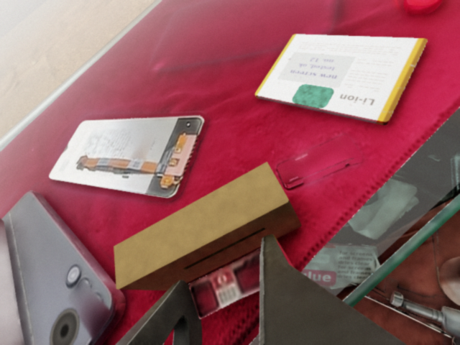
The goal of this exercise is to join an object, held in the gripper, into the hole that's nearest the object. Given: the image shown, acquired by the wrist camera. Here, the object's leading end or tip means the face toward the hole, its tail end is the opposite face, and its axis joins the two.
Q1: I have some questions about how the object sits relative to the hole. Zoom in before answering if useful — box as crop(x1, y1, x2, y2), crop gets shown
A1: crop(170, 205, 310, 345)
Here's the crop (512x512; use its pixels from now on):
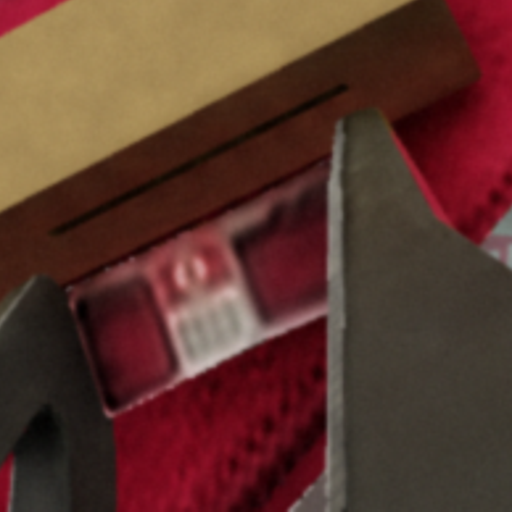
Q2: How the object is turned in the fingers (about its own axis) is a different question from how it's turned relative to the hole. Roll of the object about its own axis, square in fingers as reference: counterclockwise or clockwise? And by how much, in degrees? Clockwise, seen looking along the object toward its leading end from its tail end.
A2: Clockwise, 9.8 degrees
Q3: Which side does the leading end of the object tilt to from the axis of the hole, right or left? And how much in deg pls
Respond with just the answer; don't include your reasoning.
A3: Left, 3.7 degrees
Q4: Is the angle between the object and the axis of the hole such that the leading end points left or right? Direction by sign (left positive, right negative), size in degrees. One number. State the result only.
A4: 3.7
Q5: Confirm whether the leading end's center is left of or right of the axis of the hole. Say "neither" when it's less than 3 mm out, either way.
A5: neither
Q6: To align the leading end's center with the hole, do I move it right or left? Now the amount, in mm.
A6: Left, 0.4 mm
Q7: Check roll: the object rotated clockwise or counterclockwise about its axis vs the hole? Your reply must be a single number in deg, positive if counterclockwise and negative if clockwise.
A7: -8.7
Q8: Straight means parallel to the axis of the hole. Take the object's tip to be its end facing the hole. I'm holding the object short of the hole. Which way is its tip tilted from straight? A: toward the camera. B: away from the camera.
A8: A
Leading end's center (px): [214, 212]
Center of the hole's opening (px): [194, 162]
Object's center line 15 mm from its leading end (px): [265, 336]
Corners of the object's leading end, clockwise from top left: [60, 286], [367, 138], [367, 139], [65, 284]
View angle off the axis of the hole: 72.8 degrees
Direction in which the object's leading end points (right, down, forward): [-0.40, -0.83, 0.39]
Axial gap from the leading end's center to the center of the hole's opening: 6.6 mm
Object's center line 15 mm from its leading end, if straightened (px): [258, 339]
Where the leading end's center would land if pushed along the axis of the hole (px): [197, 161]
